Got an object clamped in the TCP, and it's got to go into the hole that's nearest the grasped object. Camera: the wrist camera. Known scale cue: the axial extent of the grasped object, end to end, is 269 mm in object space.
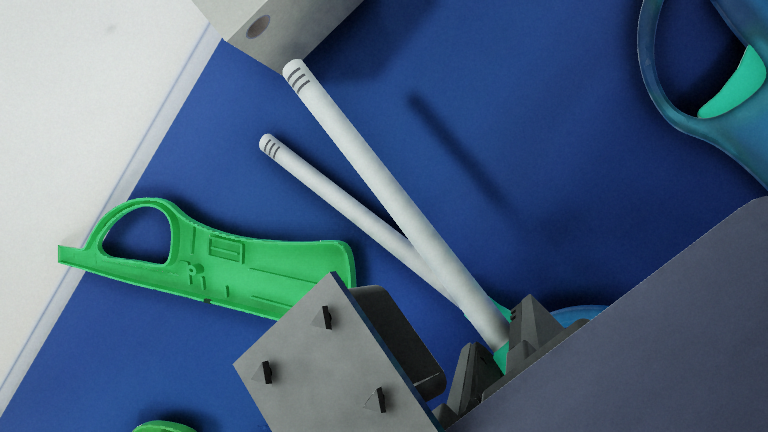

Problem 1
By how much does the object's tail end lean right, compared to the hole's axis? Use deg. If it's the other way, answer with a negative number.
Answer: -1
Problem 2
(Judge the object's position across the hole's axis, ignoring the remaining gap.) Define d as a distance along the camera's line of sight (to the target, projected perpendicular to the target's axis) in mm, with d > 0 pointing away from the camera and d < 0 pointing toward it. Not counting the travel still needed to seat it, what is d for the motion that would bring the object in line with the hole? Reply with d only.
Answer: 3.5
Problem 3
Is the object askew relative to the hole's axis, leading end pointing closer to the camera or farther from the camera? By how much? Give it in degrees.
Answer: Farther, 1°
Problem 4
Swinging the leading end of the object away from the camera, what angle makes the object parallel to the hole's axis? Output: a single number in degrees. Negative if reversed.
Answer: -1
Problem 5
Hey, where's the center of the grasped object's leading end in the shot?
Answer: (290, 65)
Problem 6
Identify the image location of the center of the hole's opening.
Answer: (258, 27)
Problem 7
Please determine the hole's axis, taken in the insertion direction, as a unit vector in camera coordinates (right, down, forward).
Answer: [-0.63, -0.75, 0.19]
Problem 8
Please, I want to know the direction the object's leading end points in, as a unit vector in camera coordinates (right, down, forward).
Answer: [-0.62, -0.76, 0.21]
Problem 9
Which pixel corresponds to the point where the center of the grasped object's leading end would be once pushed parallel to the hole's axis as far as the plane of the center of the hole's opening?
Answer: (254, 23)
